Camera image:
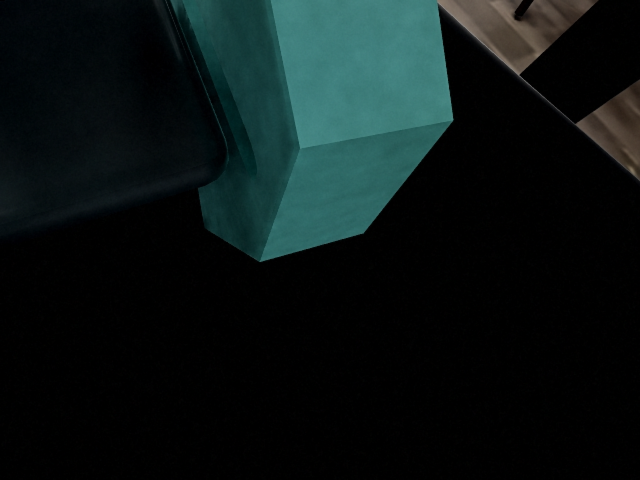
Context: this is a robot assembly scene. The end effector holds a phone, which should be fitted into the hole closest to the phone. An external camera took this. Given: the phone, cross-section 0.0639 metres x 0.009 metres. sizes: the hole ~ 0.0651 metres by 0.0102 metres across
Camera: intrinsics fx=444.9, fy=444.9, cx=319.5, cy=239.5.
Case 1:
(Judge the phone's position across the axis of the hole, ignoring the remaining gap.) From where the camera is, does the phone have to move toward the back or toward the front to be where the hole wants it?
front

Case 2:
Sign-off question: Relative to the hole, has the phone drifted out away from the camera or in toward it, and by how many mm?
Out away from the camera, 8 mm

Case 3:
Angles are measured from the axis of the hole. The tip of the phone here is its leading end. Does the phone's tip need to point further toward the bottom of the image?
Yes

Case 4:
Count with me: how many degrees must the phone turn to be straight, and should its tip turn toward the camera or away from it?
6 degrees, away from the camera.

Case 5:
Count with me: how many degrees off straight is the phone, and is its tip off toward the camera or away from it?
6 degrees, toward the camera.

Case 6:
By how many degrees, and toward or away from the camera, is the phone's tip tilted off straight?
6 degrees, toward the camera.
